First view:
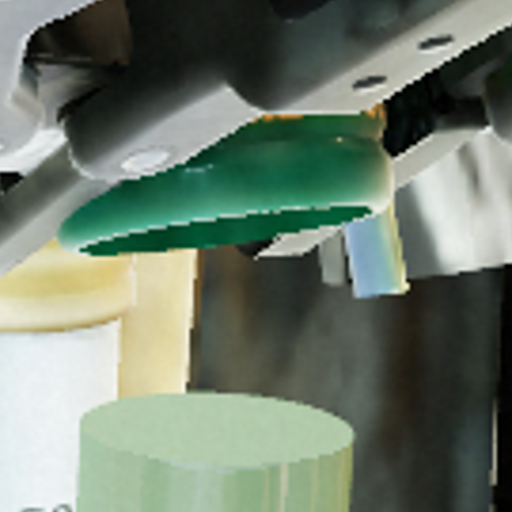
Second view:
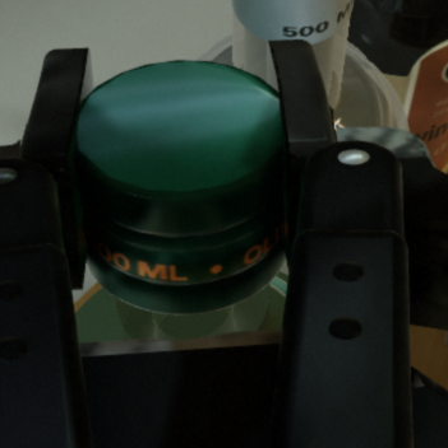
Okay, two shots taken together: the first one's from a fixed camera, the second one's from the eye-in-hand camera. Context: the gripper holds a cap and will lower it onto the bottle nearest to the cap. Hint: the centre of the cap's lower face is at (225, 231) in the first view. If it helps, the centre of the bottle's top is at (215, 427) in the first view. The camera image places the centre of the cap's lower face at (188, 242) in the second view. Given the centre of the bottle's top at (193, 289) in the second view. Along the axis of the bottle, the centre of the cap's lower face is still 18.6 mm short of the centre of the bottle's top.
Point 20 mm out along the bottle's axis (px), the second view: (188, 237)
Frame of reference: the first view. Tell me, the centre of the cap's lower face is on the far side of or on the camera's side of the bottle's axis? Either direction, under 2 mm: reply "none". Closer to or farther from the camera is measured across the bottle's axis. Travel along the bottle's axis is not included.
none
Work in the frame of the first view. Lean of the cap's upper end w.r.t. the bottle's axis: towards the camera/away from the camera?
Away
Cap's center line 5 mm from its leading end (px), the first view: (218, 176)
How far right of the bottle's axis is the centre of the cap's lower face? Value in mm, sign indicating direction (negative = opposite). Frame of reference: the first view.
0.0
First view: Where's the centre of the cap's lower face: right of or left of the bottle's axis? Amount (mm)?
0.0 mm
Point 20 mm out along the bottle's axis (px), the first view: (226, 216)
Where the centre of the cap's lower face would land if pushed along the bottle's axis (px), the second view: (192, 290)
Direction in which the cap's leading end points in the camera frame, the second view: [-0.03, 0.79, 0.61]
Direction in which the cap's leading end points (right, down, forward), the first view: [0.12, 0.99, -0.05]
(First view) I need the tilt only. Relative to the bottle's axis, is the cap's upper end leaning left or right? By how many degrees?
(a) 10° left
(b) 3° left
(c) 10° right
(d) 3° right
a
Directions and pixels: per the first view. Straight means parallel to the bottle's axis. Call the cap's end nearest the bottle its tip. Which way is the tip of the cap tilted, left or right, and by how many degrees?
Right, 10 degrees
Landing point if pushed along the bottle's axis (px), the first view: (215, 428)
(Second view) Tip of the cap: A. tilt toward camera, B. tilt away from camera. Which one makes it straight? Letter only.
B
